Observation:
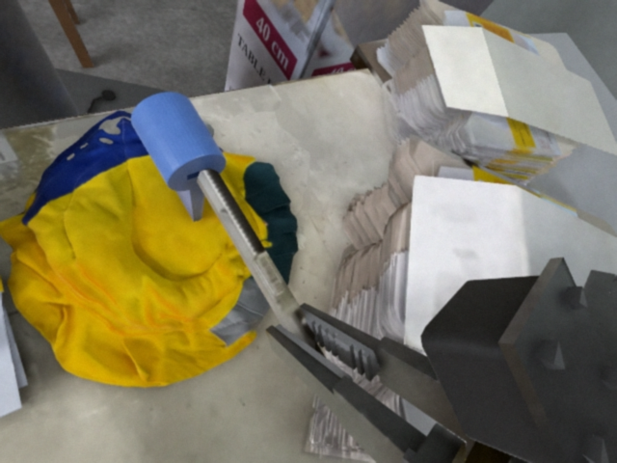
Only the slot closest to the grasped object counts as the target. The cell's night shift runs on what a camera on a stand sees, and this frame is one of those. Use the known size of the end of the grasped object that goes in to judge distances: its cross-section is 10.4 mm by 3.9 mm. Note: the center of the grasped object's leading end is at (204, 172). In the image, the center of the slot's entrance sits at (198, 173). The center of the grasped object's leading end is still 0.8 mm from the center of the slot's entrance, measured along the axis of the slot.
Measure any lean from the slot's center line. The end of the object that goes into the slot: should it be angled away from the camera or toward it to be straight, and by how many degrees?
Toward the camera, 3°
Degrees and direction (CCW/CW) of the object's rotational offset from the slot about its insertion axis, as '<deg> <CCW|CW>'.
8 CW
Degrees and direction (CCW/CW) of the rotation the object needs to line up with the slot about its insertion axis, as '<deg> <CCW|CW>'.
8 CCW
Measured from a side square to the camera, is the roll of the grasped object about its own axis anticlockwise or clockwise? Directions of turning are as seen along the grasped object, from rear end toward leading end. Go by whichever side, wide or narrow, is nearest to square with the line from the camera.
Clockwise
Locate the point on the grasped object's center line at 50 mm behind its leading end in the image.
(257, 259)
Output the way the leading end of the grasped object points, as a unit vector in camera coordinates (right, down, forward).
[-0.53, -0.83, 0.14]
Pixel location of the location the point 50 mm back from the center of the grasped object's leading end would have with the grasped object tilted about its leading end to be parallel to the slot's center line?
(257, 260)
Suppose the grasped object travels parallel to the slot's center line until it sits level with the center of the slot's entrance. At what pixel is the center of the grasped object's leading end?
(204, 170)
